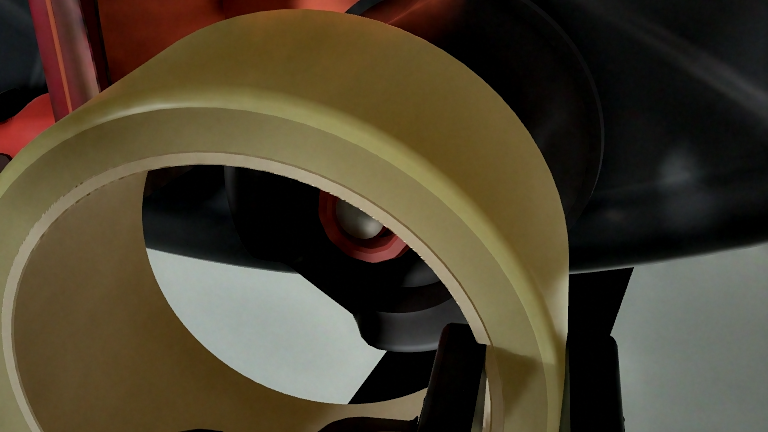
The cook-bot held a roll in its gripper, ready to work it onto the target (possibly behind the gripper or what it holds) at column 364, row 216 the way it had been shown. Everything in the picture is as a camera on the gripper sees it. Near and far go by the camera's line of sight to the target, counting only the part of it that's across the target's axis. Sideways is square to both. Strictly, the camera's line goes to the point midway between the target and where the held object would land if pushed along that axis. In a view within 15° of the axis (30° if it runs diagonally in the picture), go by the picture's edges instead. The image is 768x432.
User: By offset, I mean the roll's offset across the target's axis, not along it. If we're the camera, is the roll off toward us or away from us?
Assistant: away from us

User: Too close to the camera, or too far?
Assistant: Too far.

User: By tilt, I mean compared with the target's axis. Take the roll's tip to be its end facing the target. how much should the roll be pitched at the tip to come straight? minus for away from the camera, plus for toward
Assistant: +7.1°

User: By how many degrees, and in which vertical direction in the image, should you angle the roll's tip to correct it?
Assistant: 9.5° down
